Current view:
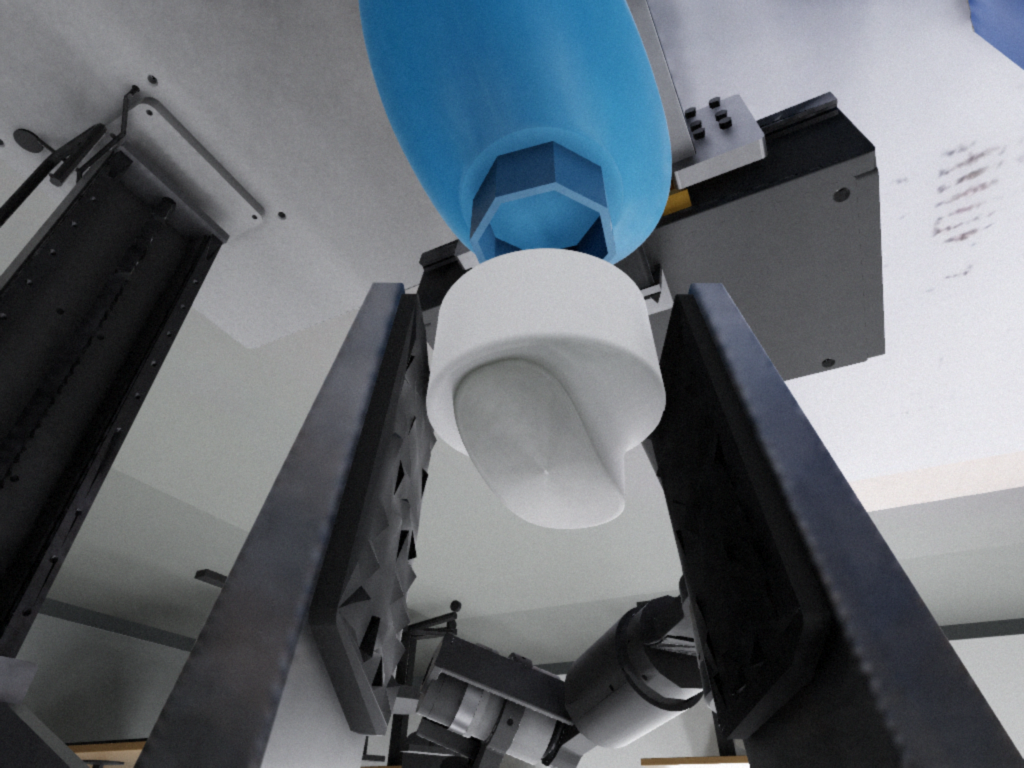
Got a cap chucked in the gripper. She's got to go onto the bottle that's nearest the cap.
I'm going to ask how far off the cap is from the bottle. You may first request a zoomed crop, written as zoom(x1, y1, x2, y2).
zoom(320, 110, 810, 600)
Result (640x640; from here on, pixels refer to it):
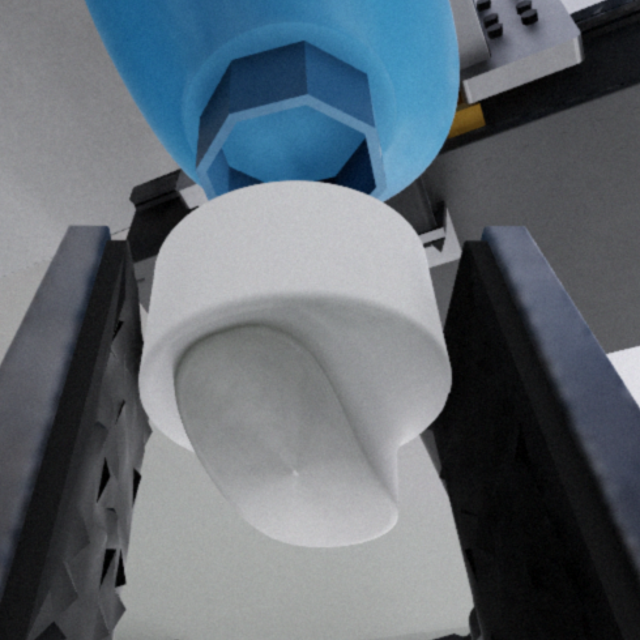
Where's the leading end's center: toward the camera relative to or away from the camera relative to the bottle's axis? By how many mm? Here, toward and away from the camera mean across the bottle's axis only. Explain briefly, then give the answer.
Leading end at x=290, y=286, bottle at x=292, y=179
Gap along the axis ≈ 22.8 mm
Pushed straight on, it lands at x=286, y=162
Its miss has a component of 17.5 px toward the camera
Scale that way ≈ 5.91 px/mm
Offset = 17.5 / 5.91 = 3.0 mm
So: Toward, 3.0 mm
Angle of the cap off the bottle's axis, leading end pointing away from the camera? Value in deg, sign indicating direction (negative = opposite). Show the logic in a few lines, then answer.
If it were straight, the cap would be seen about 47° from end-on
It's seen about 49° from end-on
Its rear end leans 49 - 47 = 2° away from the camera, so its leading end points toward the camera
So: -2
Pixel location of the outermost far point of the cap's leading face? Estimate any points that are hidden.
x=293, y=364
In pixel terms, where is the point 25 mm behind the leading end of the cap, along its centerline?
x=296, y=480
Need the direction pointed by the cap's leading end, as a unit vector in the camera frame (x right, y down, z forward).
[0.01, -0.81, 0.59]
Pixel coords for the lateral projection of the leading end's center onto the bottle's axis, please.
x=296, y=302
